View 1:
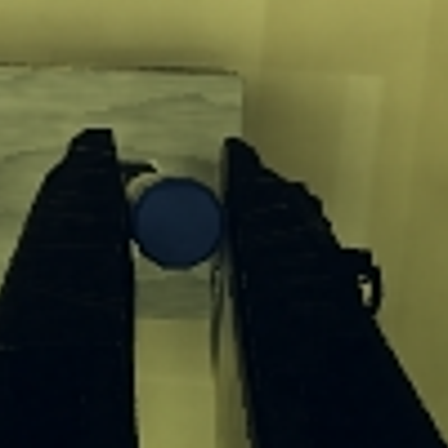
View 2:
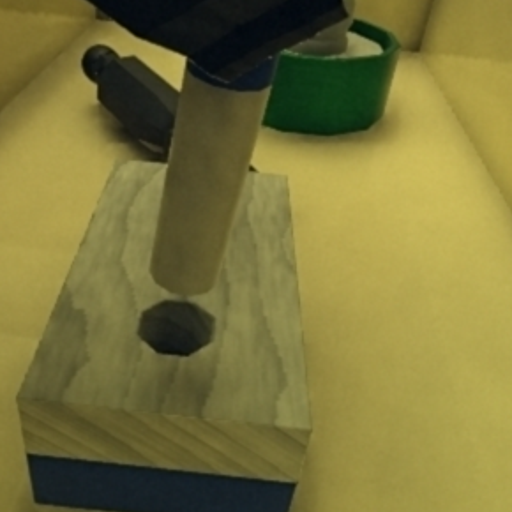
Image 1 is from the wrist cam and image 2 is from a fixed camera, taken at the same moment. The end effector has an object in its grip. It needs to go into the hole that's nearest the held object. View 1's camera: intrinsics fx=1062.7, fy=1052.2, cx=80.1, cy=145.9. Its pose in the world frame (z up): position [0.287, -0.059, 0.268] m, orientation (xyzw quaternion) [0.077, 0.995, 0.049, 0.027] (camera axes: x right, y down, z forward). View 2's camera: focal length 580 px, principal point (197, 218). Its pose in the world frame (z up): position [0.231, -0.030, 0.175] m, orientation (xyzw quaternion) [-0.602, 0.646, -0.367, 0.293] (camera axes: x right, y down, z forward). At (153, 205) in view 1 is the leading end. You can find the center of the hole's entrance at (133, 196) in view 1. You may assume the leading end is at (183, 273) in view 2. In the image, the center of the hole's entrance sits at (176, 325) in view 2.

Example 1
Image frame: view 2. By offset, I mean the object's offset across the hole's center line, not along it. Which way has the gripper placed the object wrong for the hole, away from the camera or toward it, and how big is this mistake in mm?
Toward the camera, 3 mm.
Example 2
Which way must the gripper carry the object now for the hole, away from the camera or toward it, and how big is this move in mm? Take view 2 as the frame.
Away from the camera, 3 mm.
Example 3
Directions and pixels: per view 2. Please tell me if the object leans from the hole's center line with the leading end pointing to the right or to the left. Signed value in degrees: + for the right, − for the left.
-6.9
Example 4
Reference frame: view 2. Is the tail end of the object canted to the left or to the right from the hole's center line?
right
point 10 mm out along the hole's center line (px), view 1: (133, 207)
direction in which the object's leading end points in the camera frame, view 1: [0.02, 0.02, 1.00]
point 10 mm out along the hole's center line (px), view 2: (179, 270)
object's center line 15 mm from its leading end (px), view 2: (205, 173)
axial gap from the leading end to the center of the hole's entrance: 12 mm
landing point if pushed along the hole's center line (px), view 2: (179, 339)
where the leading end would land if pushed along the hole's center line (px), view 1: (151, 192)
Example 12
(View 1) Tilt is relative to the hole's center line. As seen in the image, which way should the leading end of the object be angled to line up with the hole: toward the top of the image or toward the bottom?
top
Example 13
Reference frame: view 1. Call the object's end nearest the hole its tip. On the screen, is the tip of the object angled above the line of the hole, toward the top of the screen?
No
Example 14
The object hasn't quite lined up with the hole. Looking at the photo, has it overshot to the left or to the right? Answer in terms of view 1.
It has overshot to the right.
